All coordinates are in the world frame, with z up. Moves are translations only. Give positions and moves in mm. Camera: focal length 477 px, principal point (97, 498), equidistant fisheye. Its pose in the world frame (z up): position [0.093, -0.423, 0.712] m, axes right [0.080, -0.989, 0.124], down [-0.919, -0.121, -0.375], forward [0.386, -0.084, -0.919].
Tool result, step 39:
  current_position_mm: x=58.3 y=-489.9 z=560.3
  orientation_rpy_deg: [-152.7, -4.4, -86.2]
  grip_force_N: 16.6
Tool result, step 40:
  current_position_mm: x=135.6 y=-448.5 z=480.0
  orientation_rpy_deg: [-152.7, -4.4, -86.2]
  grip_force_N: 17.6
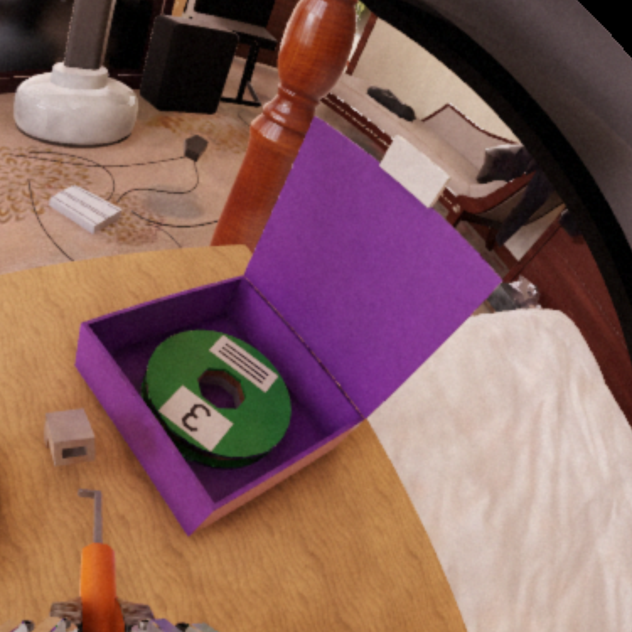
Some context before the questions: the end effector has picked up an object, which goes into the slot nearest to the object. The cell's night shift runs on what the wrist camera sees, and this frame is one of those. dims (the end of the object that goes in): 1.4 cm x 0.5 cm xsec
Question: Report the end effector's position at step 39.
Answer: x=58.3 y=-489.9 z=560.3
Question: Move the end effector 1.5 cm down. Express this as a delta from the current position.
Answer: x=0.0 y=0.0 z=-15.0
